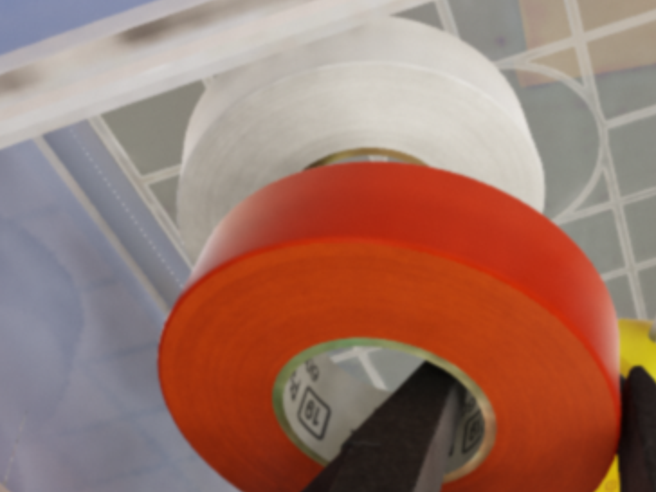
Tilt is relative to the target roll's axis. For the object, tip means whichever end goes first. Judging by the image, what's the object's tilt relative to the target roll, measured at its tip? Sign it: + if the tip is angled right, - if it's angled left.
16°
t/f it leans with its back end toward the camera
true
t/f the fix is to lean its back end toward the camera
false
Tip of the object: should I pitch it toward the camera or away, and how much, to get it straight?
Toward, 3°
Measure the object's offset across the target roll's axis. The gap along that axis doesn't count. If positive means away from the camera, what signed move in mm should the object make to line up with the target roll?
-0.9 mm
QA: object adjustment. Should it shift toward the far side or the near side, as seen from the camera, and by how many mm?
Near side, 0.9 mm
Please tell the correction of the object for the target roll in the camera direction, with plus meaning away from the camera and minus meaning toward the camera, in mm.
-0.9 mm
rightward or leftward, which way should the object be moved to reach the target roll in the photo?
leftward
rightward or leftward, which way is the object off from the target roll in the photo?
rightward
